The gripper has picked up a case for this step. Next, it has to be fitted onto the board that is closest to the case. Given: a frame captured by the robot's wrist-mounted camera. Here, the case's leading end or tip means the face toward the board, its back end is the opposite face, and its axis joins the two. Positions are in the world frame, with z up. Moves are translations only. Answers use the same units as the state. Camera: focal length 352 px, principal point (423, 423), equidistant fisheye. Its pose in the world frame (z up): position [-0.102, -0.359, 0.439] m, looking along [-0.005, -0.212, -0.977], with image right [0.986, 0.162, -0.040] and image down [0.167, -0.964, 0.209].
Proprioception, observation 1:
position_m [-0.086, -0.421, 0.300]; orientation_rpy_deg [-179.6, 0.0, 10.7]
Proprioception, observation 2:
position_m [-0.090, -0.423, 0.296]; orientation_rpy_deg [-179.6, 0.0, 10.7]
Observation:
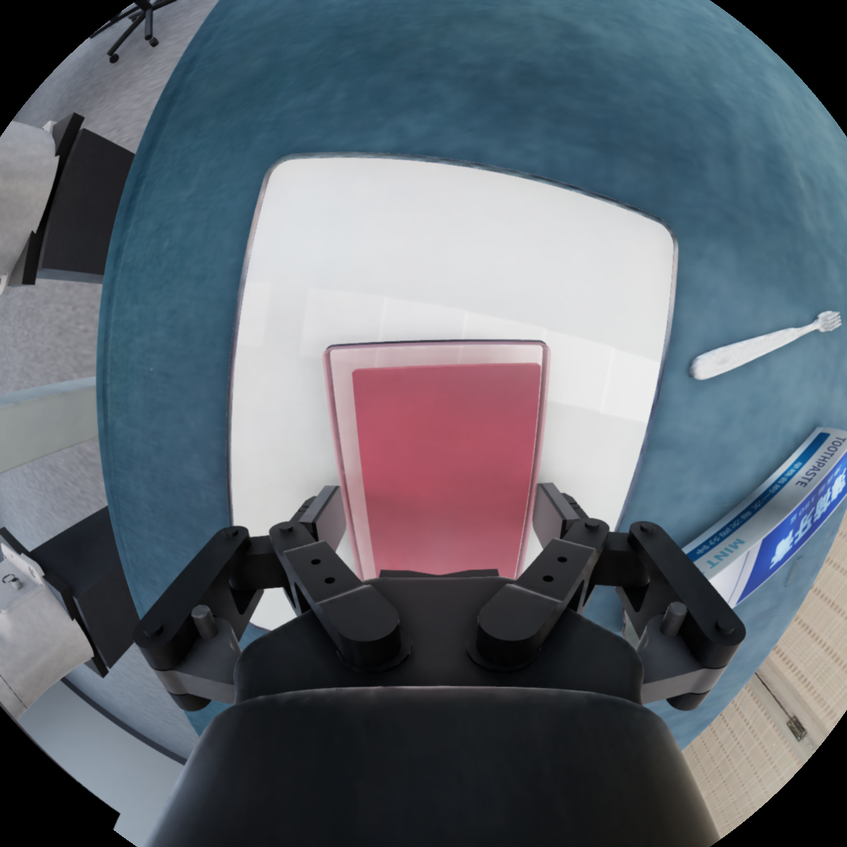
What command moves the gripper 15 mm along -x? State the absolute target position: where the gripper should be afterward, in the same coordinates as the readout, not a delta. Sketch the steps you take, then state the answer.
Now at [-0.090, -0.423, 0.296]
Move by [-0.015, 0.000, 0.000]
x: -0.090 - 0.015 = -0.105
y: -0.423 + 0.000 = -0.423
z: 0.296 + 0.000 = 0.296
Answer: [-0.105, -0.423, 0.296]
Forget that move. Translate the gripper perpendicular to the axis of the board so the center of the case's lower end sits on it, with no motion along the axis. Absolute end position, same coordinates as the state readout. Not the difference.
[-0.095, -0.411, 0.296]
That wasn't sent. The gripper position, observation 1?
[-0.086, -0.421, 0.300]
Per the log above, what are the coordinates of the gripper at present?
[-0.090, -0.423, 0.296]
